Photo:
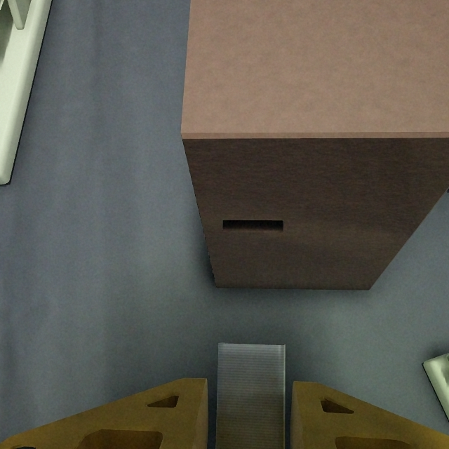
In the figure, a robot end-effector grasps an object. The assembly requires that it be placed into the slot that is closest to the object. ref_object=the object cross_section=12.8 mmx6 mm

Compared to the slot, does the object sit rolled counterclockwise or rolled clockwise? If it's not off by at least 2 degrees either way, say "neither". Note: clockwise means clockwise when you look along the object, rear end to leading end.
counterclockwise

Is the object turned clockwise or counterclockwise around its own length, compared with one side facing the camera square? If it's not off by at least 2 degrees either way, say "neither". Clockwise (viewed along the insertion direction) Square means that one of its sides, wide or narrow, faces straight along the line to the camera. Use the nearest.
counterclockwise

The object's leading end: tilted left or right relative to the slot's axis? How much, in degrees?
right, 0.4 degrees

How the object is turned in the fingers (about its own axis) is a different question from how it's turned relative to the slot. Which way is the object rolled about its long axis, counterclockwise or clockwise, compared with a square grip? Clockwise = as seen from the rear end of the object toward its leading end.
counterclockwise

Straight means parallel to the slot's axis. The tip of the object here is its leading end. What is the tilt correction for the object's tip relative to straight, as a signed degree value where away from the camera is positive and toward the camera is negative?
+12.2°

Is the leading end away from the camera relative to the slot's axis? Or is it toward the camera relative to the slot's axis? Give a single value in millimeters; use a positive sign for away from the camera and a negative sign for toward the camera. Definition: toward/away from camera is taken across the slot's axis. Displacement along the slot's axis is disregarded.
0

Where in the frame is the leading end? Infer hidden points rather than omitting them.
(252, 343)

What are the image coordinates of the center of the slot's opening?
(252, 226)

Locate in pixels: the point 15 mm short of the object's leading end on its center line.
(250, 423)

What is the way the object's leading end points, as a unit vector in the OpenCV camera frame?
[0.03, -0.98, 0.20]

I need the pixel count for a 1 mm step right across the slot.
4.6

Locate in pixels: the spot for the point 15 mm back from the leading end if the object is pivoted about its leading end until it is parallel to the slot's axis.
(251, 424)

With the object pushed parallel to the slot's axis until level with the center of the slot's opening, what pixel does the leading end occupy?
(252, 227)
